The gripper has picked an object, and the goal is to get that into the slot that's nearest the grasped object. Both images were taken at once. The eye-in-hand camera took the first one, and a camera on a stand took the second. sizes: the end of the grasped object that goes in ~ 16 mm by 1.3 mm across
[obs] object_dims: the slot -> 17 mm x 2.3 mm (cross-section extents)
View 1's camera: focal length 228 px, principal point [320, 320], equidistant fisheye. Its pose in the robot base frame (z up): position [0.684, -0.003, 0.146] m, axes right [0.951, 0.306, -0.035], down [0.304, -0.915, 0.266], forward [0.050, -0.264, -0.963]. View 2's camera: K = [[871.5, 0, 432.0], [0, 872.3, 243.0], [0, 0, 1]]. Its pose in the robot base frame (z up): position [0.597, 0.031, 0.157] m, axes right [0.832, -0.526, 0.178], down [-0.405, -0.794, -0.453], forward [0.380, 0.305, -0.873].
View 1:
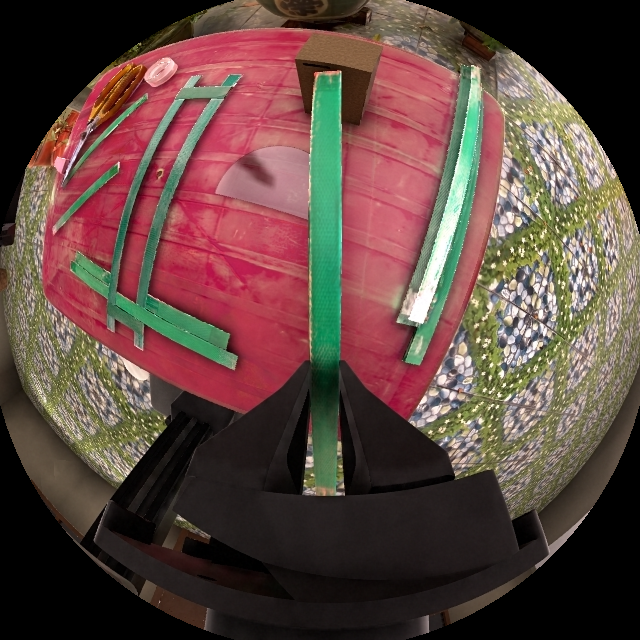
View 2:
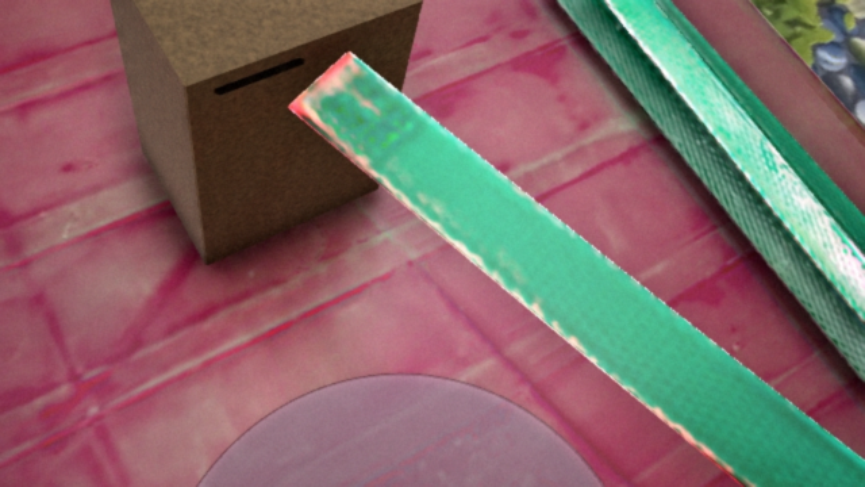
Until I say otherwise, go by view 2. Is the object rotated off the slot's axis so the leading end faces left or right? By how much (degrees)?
Left, 17°
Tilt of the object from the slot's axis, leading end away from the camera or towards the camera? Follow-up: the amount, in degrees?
Towards, 5°
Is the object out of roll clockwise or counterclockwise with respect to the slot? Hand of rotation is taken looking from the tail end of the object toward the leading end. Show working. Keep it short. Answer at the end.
Across its leading end, its midline runs from [288, 105] to [348, 52]
Matched to the slot, that would run from [288, 102] to [347, 55]
So it's rolled about 7° counterclockwise
Answer: Counterclockwise
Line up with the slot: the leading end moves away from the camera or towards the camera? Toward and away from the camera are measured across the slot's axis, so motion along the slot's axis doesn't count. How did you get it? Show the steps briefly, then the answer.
View 2: leading end at [318, 78], slot at [260, 76]
View 1: leading end at [327, 71], slot at [316, 65]
Let g be the gap along the axis, d the offset away from view 2's camera, and s the offset to the right in view 2
s ≈ 8.2 mm
In view 2 it looks 5.4 mm out along the axis: 0.84 g + 0.54 d - 0.02 s = 5.4
In view 1 it looks 7.7 mm across the axis (right is positive): 0.68 d + 0.73 s = 7.7
Solving: g = 5.0 mm, d = 2.5 mm
Answer: Towards
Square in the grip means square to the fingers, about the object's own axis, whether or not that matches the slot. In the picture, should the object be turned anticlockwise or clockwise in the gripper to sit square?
clockwise
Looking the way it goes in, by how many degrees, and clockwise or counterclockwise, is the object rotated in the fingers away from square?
It's rotated 6° counterclockwise away from square.
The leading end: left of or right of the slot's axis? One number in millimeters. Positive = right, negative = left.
+8.2
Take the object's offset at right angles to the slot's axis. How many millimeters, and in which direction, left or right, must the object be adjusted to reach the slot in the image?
8.2 mm, left
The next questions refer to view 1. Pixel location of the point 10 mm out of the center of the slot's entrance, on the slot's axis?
[311, 75]
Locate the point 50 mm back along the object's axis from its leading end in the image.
[329, 131]
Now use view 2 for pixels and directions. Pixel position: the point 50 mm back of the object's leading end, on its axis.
[549, 259]
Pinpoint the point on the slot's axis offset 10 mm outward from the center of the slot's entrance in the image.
[288, 120]
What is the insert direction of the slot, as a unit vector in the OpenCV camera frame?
[-0.53, -0.79, 0.30]
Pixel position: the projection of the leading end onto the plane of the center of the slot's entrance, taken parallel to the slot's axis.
[305, 57]
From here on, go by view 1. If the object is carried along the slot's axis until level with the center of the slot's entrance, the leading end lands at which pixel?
[330, 67]
